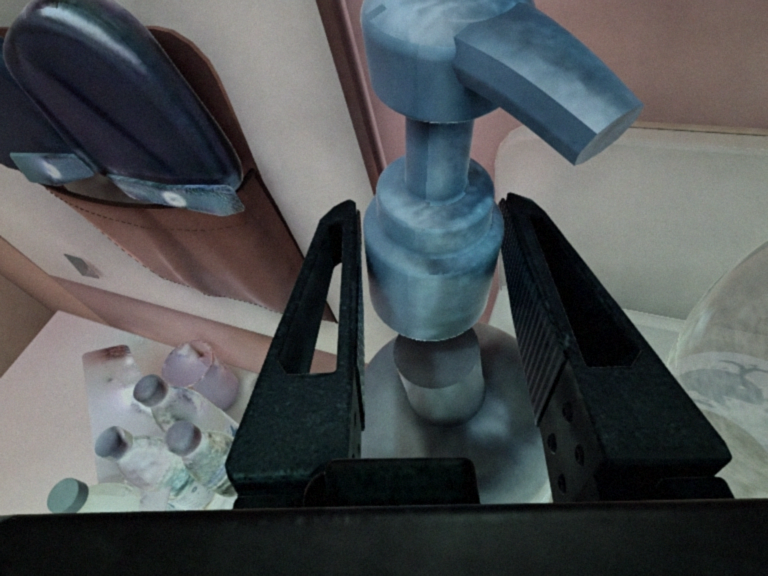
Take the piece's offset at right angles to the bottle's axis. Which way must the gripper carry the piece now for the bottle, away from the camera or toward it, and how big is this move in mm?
Toward the camera, 6.3 mm.
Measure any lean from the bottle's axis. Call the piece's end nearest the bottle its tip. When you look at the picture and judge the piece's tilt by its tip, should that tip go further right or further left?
The tip should go further right.
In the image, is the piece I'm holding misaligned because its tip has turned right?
No
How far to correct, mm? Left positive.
1.7 mm
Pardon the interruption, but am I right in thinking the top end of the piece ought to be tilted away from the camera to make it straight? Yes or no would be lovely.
Yes
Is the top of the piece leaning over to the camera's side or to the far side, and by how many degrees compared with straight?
To the camera's side, 2.6 degrees.
